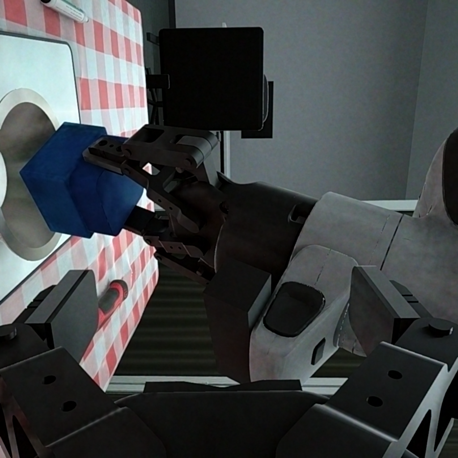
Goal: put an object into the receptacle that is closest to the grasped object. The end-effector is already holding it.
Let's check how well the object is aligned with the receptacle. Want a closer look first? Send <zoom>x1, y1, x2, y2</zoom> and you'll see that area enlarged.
<zoom>0, 80, 260, 340</zoom>
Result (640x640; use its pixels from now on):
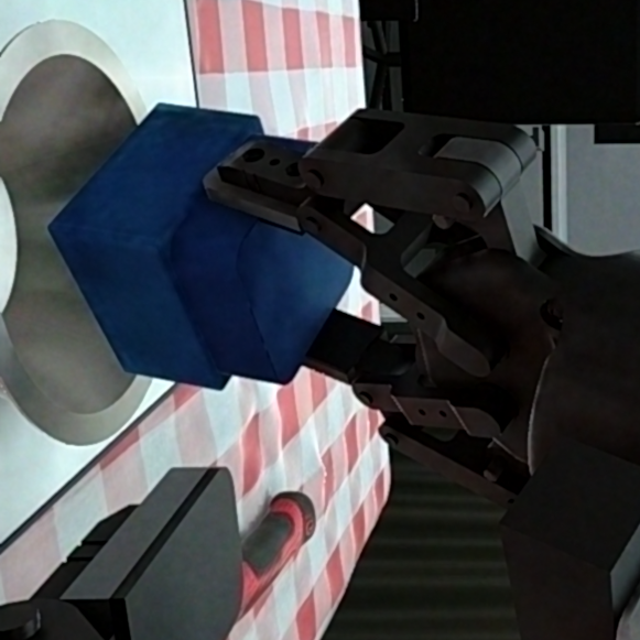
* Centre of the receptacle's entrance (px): x=89, y=237
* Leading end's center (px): x=140, y=238
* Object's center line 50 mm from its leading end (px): x=278, y=261
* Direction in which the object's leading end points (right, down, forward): [-0.96, -0.17, 0.22]
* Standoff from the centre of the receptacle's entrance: 1.72 cm
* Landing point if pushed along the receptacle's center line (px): x=88, y=238
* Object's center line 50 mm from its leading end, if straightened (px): x=291, y=237
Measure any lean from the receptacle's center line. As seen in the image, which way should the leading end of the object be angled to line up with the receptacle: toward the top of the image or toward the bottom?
bottom
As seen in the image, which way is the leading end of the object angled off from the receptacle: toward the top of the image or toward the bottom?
top
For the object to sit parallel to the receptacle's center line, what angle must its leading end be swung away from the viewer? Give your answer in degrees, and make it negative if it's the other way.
-12
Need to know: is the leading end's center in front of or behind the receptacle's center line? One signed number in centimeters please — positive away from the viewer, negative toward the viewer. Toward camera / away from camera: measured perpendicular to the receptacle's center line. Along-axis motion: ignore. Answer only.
-0.06
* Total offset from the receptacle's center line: 0.07 cm
